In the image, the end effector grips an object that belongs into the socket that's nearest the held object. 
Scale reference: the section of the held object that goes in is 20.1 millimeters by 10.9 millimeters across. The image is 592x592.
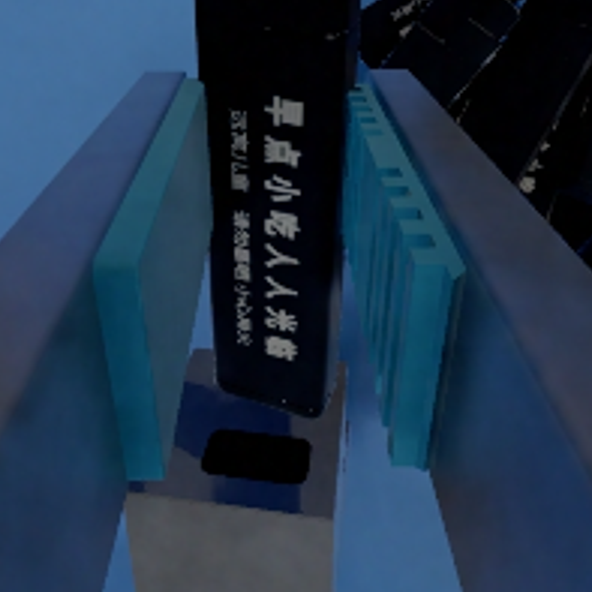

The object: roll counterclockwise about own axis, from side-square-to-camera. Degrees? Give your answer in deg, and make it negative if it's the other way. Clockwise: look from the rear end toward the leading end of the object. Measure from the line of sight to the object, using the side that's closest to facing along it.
-22
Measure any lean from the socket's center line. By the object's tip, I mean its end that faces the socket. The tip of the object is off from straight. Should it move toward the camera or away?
toward
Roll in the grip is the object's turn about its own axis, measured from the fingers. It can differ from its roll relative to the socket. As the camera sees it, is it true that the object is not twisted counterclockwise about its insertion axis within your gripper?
Yes
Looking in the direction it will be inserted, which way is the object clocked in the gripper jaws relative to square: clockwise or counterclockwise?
Clockwise
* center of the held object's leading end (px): [275, 385]
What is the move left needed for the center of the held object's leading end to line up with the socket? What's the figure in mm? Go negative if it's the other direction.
4
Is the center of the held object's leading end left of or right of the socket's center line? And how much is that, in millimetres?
right, 4 mm
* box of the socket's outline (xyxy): [196, 427, 312, 486]
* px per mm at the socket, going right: 5.0
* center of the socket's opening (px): [256, 455]
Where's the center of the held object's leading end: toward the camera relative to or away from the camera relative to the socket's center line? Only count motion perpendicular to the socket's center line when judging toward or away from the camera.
toward
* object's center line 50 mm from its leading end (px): [276, 113]
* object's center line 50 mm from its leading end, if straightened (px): [271, 103]
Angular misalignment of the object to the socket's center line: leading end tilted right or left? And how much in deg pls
left, 1°
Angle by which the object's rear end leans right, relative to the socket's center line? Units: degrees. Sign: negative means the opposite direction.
1
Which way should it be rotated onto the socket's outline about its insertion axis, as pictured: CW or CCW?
CCW
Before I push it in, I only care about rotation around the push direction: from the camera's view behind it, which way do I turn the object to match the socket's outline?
Counterclockwise
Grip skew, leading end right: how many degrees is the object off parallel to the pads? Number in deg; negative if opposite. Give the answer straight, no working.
0
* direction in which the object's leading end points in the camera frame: [0.00, 0.90, 0.44]
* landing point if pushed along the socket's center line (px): [277, 481]
